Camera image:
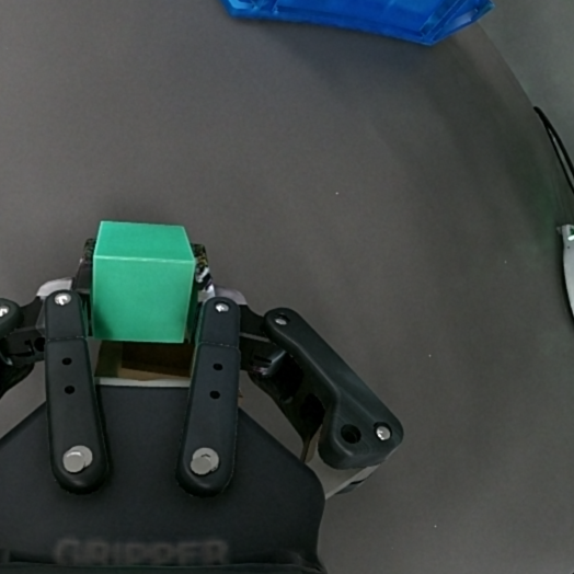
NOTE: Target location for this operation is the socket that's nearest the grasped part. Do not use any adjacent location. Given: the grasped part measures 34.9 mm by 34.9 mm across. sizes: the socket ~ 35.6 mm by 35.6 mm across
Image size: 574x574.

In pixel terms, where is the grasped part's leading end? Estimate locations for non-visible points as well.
x=137, y=316
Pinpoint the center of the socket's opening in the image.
x=163, y=352
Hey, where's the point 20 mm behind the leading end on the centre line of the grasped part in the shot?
x=140, y=274
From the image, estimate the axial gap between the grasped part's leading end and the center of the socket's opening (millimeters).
15
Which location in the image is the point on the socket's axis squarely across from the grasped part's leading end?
x=170, y=322
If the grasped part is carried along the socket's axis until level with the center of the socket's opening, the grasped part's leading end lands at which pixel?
x=131, y=347
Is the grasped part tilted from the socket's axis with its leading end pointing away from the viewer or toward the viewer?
away
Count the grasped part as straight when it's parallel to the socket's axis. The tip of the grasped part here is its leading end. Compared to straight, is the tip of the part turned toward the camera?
No
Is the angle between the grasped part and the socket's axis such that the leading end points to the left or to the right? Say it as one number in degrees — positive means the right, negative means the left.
5
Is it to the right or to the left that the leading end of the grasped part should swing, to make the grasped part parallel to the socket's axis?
left
